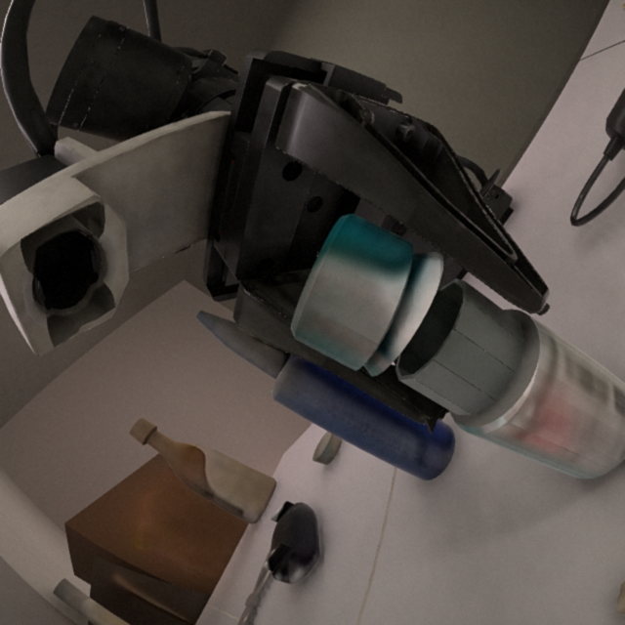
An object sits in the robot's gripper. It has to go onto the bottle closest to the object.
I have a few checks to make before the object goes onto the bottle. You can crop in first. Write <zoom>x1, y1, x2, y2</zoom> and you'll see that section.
<zoom>310, 190, 530, 410</zoom>
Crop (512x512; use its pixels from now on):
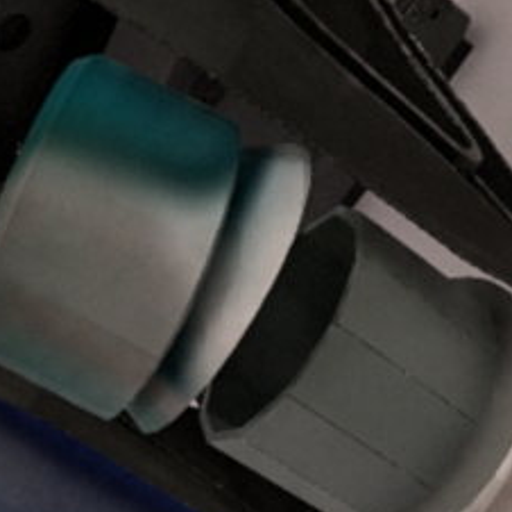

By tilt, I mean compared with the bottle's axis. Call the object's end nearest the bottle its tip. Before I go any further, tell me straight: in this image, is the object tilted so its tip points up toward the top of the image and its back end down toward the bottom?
Yes

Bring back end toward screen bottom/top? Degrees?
Toward screen top, 2°

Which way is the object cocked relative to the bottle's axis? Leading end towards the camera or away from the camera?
towards

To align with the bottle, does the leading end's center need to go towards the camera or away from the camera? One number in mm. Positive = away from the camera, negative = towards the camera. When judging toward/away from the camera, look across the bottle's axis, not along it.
-0.7

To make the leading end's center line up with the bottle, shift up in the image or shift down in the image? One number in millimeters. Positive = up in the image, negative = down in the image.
-0.5
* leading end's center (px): (222, 280)
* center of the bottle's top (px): (277, 321)
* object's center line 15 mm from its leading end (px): (106, 212)
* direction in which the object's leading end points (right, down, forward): [0.86, 0.50, -0.07]
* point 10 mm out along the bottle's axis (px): (205, 274)

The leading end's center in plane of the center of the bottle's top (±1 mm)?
no
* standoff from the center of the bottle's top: 7.9 mm
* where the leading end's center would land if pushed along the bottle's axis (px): (278, 317)
